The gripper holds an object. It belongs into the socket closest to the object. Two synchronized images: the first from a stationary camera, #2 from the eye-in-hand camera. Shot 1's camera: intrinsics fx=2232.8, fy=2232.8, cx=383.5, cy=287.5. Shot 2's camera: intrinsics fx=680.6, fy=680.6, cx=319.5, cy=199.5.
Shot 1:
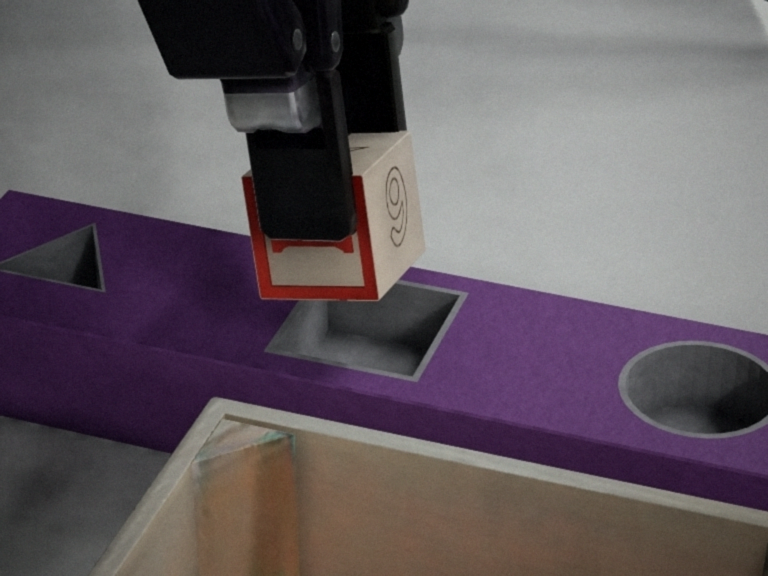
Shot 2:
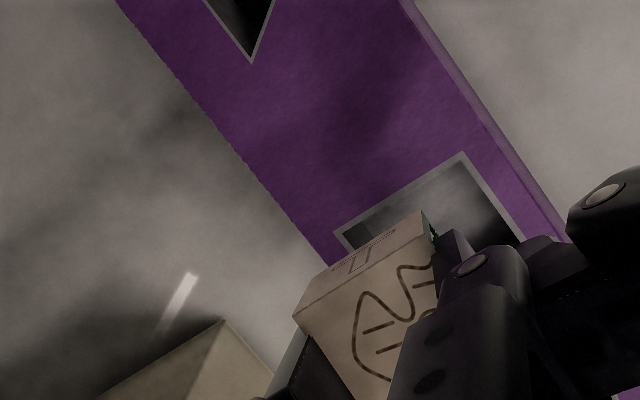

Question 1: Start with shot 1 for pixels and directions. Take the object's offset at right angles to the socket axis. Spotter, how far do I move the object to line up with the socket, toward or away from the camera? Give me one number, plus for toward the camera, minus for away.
-7 mm
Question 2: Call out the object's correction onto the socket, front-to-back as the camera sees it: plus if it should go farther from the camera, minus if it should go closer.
+7 mm
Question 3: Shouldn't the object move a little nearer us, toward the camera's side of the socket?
No
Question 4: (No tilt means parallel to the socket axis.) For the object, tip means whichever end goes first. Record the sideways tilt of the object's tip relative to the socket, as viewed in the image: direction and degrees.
Right, 7°
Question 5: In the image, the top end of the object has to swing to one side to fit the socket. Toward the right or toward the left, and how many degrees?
Toward the right, 7°
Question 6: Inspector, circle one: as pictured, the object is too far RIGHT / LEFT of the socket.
Left
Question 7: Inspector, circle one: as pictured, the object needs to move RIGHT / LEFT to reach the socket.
Right
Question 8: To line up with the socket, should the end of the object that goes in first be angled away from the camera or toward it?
away
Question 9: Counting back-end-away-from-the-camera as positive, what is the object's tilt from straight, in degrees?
12 degrees
